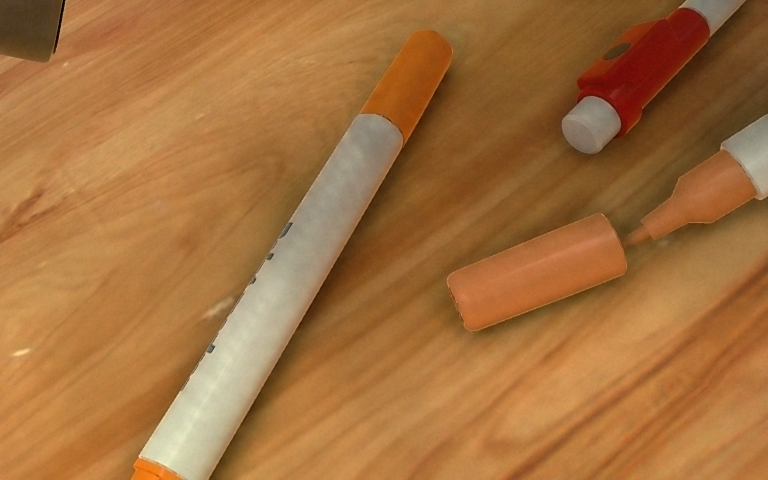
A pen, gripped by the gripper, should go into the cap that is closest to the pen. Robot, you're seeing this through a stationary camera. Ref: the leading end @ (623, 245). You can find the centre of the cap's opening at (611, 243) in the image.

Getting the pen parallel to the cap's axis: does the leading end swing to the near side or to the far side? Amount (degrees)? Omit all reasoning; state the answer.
Near side, 16 degrees
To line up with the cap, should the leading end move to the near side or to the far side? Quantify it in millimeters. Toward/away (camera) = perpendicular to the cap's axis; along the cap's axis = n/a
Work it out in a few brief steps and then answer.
Leading end at (623, 245), cap at (611, 243)
Gap along the axis ≈ 2.4 mm
Pushed straight in, it lands at (611, 249)
Its miss has a component of 2.7 px to the far side
Scale that way ≈ 1.4 px/mm
Offset = 2.7 / 1.4 = 1.9 mm
Final answer: Near side, 1.9 mm
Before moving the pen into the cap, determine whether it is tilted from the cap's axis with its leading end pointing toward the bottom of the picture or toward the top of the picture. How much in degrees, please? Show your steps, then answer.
Leading end at (623, 245)
20 mm back along its center line: (719, 185)
If it were straight, that would be at (722, 206)
The difference has a component of 20.4 px toward the top of the picture
At about 5.43 px/mm, that's 20.4 / 5.43 = 3.8 mm
Its tail end leans asin(3.8 / 20) = 11° that way, so its leading end points toward the bottom of the picture
Final answer: Down, 11 degrees
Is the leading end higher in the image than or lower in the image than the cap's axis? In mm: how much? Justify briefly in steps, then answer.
Leading end at (623, 245), cap at (611, 243)
Gap along the axis ≈ 2.4 mm
Pushed straight in, it lands at (611, 249)
Its miss has a component of 6.1 px toward the bottom of the picture
Scale that way ≈ 5.38 px/mm
Offset = 6.1 / 5.38 = 1.1 mm
Final answer: Lower, 1.1 mm
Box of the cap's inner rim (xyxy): [598, 216, 625, 270]
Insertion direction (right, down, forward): [-0.93, 0.37, 0.00]
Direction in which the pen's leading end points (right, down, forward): [-0.80, 0.55, 0.24]
